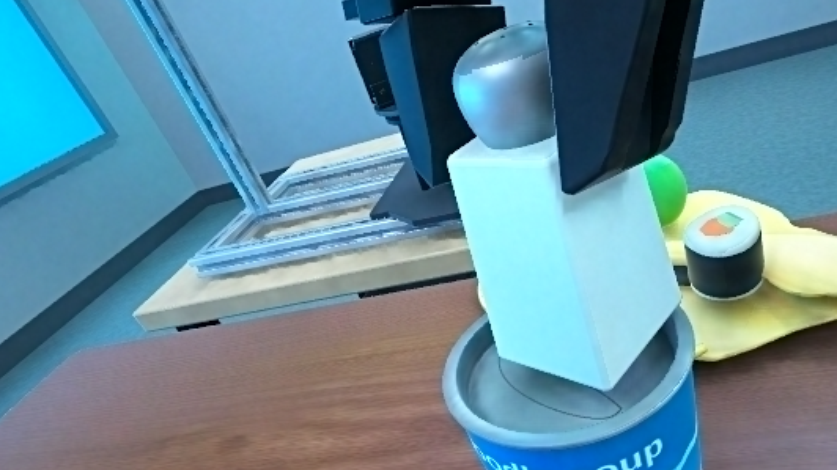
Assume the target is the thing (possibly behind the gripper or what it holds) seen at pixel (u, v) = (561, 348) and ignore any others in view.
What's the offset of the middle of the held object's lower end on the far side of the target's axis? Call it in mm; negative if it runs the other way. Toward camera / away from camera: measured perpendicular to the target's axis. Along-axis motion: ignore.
1
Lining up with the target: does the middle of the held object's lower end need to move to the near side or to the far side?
near side
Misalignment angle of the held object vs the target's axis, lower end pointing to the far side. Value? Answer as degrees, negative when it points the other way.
1
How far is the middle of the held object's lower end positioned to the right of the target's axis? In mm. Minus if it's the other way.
8
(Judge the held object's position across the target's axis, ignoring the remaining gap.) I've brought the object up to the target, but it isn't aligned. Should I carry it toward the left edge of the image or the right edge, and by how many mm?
The left edge, 8 mm
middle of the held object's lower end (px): (589, 330)
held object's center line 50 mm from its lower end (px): (539, 149)
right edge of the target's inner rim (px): (672, 319)
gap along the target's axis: 2 mm
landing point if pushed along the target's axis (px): (591, 336)
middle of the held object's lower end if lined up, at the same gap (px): (559, 341)
